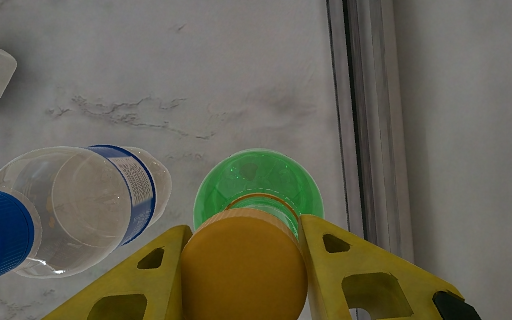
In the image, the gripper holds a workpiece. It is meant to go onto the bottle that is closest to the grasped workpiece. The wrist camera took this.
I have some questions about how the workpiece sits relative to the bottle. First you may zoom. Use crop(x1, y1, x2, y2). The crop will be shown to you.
crop(150, 140, 330, 320)
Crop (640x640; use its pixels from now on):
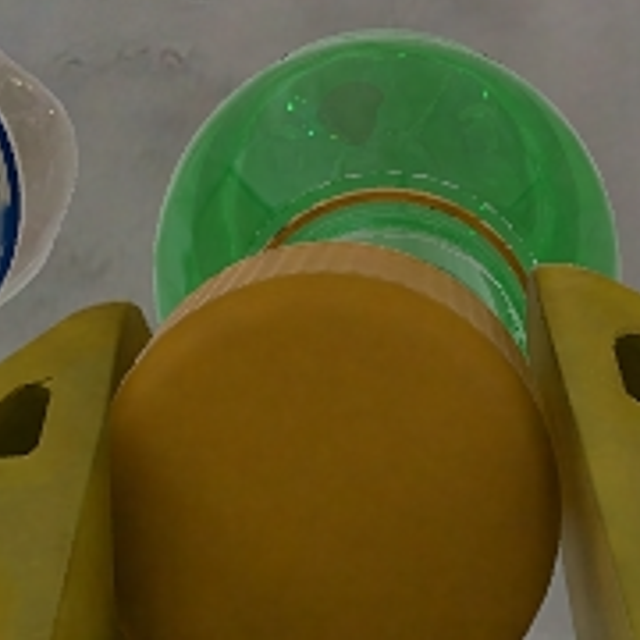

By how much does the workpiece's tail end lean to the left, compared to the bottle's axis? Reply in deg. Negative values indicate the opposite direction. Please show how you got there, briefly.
Leading end at (333,455)
10 mm back along its center line: (325,501)
If it were straight, that would be at (327,504)
The difference has a component of 2.3 px to the left
At about 15.95 px/mm, that's 2.3 / 15.95 = 0.1 mm
Its tail end leans asin(0.1 / 10) = 1° that way, so its leading end points to the right
Answer: 1

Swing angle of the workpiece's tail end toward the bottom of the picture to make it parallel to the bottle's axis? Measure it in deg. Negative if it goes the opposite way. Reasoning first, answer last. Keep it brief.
Leading end at (333,455)
10 mm back along its center line: (325,501)
If it were straight, that would be at (327,504)
The difference has a component of 3.0 px toward the top of the picture
At about 15.79 px/mm, that's 3.0 / 15.79 = 0.2 mm
Its tail end leans asin(0.2 / 10) = 1° that way, so its leading end points toward the bottom of the picture
Answer: 1

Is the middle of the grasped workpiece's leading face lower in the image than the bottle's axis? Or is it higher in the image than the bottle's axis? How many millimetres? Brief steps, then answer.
Leading end at (333,455), bottle at (387,381)
Gap along the axis ≈ 22.0 mm
Pushed straight on, it lands at (342,376)
Its miss has a component of 4.8 px toward the top of the picture
Scale that way ≈ 11.59 px/mm
Offset = 4.8 / 11.59 = 0.4 mm
Answer: Higher, 0.4 mm
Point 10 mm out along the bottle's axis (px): (387,413)
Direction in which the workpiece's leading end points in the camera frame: [0.02, -0.01, 1.00]
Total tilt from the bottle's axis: 1 degree
